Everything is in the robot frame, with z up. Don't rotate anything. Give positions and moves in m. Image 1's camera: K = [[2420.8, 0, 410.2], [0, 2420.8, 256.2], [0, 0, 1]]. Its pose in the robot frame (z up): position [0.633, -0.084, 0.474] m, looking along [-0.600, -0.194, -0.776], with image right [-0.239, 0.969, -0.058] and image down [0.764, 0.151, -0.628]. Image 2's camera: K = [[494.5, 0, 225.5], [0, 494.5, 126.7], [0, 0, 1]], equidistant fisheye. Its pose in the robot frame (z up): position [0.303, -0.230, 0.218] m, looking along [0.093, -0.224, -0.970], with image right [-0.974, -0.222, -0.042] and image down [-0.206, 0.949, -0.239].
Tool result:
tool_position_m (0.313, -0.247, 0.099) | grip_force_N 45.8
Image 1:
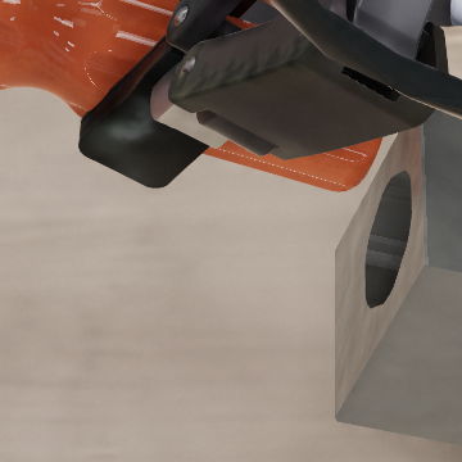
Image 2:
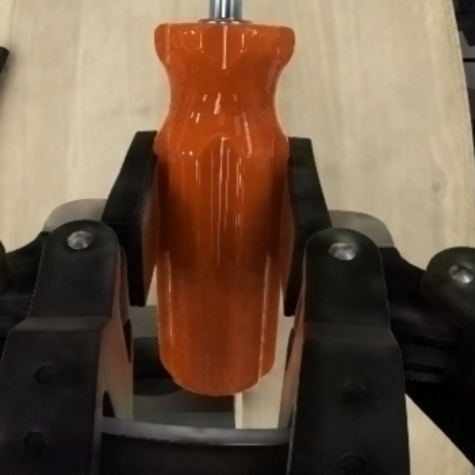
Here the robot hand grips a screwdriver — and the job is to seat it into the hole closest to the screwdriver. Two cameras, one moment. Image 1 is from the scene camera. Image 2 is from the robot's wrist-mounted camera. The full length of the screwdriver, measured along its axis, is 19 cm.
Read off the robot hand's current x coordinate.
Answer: 0.313
